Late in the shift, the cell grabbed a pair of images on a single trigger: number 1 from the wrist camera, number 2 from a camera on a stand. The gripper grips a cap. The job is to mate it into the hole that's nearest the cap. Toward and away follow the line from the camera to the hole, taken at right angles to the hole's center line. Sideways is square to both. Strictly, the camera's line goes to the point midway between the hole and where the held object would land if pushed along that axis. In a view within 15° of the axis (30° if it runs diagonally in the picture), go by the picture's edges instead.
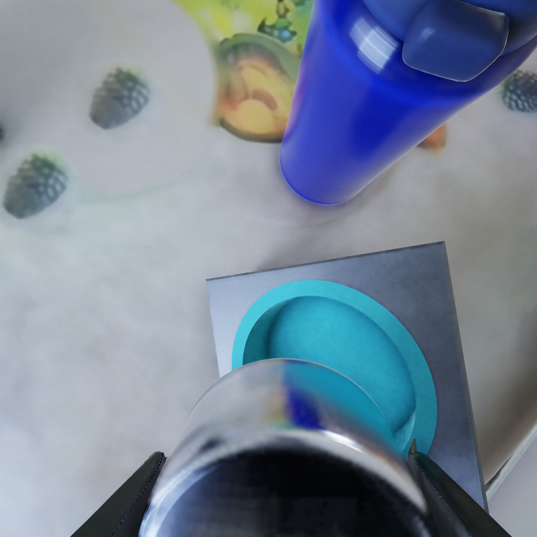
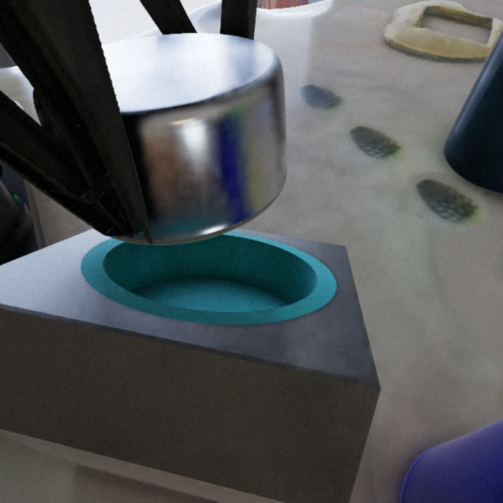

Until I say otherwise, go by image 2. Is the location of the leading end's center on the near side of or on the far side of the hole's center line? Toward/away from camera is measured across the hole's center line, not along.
Far side
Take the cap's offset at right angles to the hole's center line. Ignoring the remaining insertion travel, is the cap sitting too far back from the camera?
Yes.
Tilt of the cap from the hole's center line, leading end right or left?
Right
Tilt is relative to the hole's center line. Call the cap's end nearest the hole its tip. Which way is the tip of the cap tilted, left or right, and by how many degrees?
Right, 12.4 degrees
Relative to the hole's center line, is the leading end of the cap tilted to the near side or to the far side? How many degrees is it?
Far side, 24.6°
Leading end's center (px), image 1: (285, 459)
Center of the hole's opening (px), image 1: (315, 384)
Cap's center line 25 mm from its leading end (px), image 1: (285, 532)
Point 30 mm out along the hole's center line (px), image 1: (281, 421)
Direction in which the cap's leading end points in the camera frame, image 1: [0.05, -0.07, 1.00]
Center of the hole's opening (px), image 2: (214, 262)
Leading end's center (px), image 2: (183, 178)
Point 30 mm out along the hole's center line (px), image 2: (222, 177)
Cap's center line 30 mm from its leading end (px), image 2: (164, 88)
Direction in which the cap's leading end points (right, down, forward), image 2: [0.06, 0.72, 0.69]
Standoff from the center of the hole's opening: 27 mm
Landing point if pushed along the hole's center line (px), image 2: (179, 253)
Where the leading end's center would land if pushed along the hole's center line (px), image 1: (315, 418)
